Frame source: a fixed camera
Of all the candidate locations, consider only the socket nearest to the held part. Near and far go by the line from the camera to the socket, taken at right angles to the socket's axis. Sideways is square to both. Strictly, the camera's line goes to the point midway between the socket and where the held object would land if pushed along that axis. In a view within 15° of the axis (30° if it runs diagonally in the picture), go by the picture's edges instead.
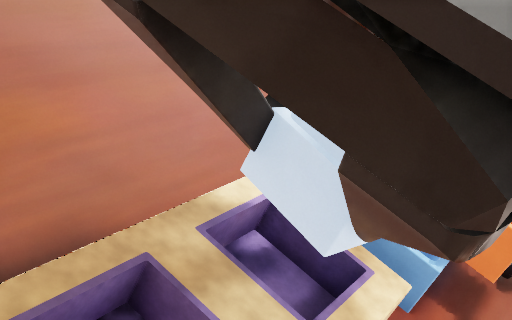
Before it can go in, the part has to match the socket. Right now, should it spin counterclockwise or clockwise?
counterclockwise
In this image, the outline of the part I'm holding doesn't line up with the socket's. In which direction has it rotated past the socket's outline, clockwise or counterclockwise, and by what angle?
Clockwise, 12°.
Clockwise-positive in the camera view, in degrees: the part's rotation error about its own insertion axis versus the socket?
12°
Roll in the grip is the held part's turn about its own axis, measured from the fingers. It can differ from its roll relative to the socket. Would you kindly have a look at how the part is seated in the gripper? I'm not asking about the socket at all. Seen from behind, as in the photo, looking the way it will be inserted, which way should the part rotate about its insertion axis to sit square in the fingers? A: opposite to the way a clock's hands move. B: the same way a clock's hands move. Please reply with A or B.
A
